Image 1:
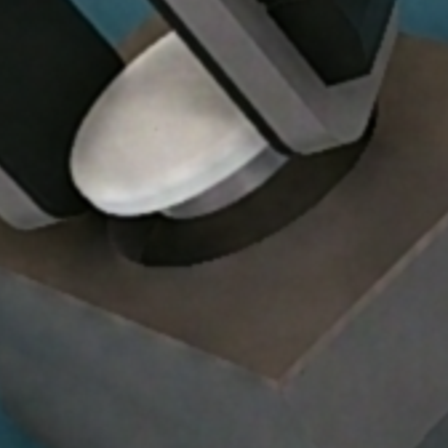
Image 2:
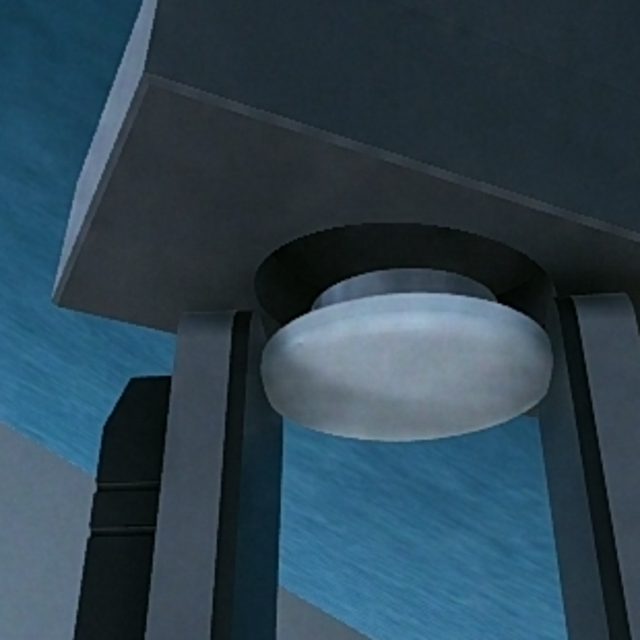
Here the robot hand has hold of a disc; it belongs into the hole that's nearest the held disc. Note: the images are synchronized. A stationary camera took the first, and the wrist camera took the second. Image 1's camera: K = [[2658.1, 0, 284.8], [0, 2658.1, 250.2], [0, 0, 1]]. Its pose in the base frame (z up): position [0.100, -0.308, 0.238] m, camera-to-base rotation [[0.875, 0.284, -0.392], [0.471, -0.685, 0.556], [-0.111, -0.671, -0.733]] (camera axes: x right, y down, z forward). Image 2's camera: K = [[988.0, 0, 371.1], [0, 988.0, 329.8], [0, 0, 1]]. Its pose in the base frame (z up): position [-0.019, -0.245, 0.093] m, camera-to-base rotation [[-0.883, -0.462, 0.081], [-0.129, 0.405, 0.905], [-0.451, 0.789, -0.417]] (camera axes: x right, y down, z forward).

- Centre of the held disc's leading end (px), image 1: (232, 150)
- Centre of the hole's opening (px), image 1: (240, 163)
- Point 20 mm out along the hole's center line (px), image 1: (147, 10)
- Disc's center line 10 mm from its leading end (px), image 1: (178, 78)
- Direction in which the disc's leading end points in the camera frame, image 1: [0.53, 0.70, 0.48]
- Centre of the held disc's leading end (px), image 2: (404, 315)
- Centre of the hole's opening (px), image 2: (403, 300)
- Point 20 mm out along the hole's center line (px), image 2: (393, 489)
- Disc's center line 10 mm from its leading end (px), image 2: (408, 406)
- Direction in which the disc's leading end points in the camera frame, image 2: [-0.03, -0.90, 0.44]
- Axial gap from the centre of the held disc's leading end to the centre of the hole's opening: 1.7 mm
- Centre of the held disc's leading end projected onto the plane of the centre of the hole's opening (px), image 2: (404, 300)
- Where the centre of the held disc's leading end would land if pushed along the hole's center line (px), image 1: (240, 162)

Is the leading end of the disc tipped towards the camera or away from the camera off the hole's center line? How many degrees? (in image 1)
Towards, 2°

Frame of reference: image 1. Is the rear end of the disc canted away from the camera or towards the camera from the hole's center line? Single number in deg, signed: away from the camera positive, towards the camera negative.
2

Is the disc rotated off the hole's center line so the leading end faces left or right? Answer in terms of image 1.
Right

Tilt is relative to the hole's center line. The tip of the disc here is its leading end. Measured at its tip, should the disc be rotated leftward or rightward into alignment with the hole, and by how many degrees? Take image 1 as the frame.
Leftward, 5°
